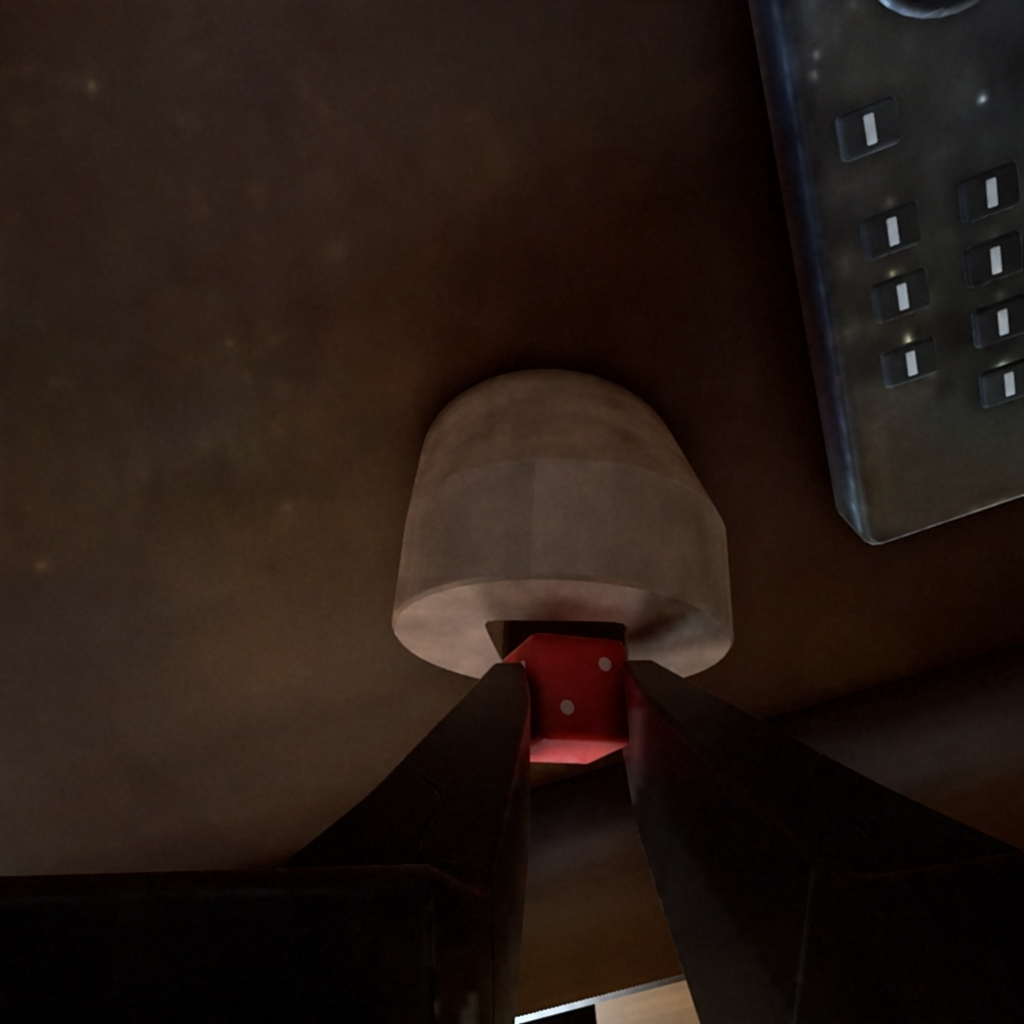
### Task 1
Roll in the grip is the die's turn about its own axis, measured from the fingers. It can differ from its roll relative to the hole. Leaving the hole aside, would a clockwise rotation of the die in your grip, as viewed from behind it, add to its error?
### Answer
Yes
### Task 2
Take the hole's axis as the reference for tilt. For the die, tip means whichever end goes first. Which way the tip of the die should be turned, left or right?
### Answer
It should be turned to the right.
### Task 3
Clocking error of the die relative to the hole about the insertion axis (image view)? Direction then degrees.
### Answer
CW 29 deg
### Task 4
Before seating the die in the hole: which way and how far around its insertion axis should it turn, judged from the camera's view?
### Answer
counterclockwise 29°
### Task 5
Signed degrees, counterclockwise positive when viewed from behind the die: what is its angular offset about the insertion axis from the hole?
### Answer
-29
